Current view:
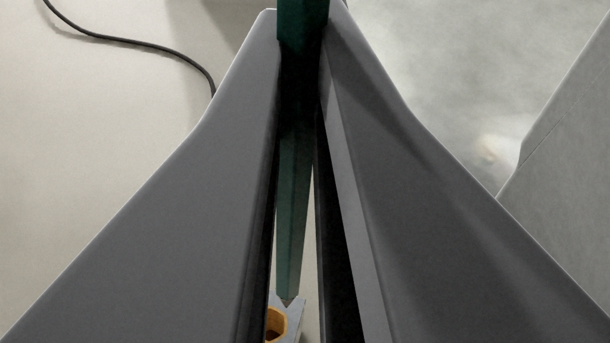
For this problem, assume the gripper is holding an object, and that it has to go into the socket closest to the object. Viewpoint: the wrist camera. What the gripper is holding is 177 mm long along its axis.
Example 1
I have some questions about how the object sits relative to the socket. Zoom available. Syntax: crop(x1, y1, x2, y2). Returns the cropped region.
crop(230, 233, 340, 343)
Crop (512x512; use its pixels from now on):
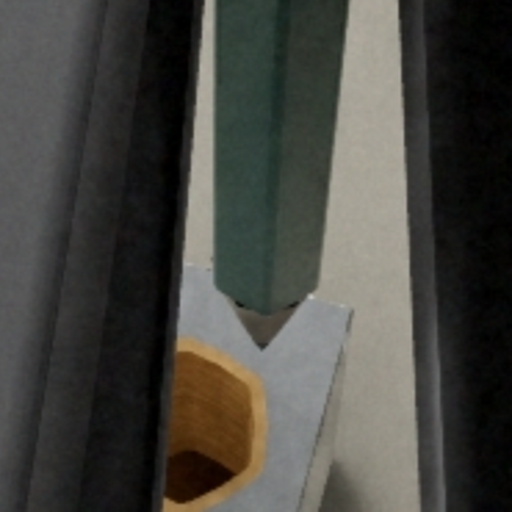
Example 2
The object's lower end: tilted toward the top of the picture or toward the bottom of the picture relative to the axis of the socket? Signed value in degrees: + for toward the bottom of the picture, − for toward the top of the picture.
1
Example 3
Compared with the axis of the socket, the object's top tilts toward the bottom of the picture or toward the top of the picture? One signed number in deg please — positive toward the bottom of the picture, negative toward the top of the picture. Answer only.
-1
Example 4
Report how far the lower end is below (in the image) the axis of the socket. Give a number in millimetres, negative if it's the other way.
5
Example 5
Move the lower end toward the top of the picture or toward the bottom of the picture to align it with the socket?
up
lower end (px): (261, 347)
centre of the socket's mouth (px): (183, 426)
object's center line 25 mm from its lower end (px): (268, 221)
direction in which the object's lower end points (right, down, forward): [-0.04, 0.51, 0.86]
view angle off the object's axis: 17°
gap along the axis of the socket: 38 mm
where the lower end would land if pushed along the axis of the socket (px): (255, 485)
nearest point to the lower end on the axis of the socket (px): (176, 280)
